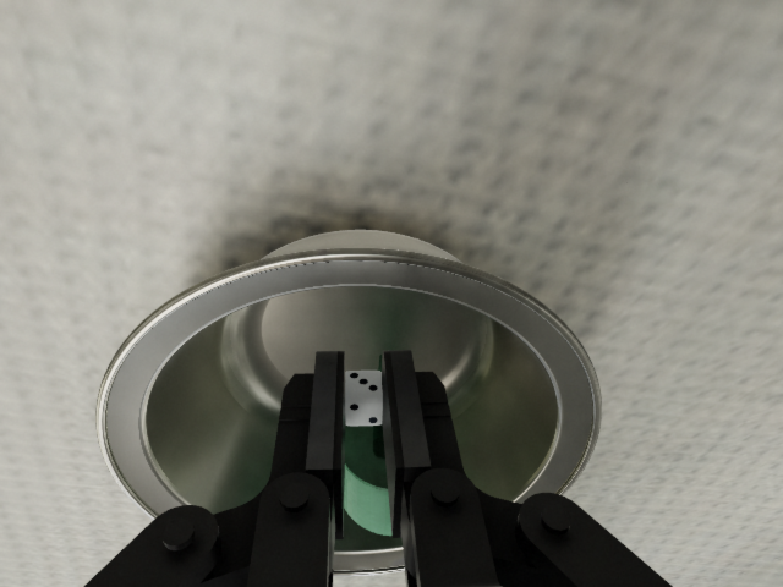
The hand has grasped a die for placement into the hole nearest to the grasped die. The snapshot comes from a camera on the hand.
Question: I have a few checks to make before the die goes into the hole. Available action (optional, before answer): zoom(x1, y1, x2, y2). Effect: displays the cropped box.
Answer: zoom(280, 350, 450, 520)
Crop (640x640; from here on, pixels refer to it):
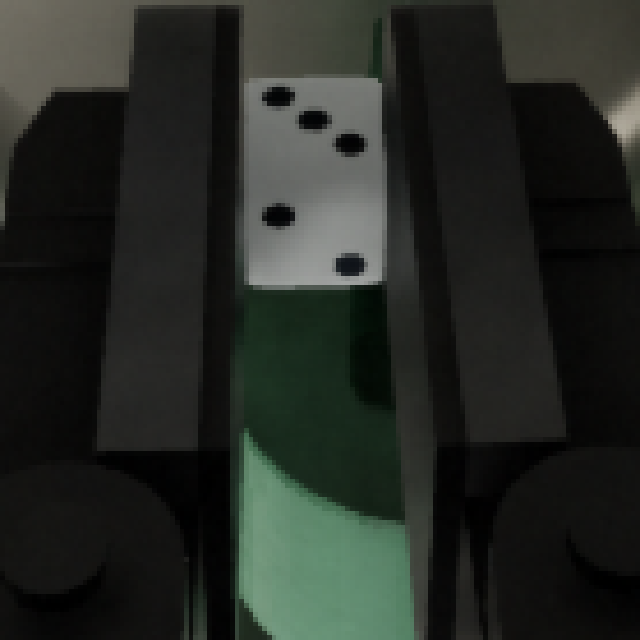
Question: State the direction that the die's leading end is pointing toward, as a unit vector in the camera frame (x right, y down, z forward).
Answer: [-0.03, 0.83, 0.55]
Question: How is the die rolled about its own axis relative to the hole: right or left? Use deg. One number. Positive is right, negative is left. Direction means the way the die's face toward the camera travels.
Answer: 0
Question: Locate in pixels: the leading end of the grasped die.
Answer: (313, 240)
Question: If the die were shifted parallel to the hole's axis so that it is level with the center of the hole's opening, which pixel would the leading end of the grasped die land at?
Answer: (313, 367)
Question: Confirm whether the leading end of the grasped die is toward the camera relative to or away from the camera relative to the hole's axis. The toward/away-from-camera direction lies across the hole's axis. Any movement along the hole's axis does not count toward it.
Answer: toward
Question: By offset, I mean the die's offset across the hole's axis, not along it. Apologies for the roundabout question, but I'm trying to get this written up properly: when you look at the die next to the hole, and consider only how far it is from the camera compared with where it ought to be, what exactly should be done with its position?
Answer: Move it farther from the camera
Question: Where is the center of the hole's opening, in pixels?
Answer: (432, 337)
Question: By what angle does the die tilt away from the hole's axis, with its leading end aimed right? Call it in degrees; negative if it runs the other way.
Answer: 0
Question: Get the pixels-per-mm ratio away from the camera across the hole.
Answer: 10.8
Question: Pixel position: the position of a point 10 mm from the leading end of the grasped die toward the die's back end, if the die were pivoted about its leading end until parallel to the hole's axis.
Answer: (313, 141)
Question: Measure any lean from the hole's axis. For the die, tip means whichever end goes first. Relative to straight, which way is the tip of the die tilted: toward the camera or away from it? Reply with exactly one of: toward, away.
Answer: toward
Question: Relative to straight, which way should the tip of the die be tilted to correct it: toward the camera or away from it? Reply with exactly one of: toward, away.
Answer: away
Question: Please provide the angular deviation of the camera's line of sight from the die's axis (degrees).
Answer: 44 degrees
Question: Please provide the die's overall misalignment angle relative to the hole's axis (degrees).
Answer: 4 degrees
